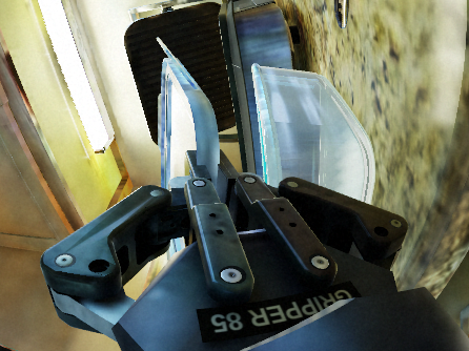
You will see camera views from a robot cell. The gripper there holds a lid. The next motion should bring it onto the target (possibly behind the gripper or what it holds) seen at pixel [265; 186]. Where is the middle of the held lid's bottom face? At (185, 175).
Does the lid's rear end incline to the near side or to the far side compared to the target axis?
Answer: near side
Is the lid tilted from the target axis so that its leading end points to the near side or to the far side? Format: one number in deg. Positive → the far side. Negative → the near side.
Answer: 23.4
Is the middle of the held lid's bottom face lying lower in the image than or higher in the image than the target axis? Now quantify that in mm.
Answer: 14.2 mm higher
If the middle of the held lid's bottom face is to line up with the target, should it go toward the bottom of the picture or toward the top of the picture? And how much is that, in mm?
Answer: 14.2 mm down
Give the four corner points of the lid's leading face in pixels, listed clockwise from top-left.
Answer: (173, 52), (225, 121), (196, 322), (170, 195)
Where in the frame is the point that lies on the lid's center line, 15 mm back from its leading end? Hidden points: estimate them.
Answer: (167, 176)
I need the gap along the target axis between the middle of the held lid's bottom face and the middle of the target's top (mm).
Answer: 63.6
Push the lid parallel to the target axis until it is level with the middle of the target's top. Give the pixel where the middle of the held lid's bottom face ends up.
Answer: (263, 168)
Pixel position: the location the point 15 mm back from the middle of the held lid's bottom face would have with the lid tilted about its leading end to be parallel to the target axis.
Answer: (167, 176)
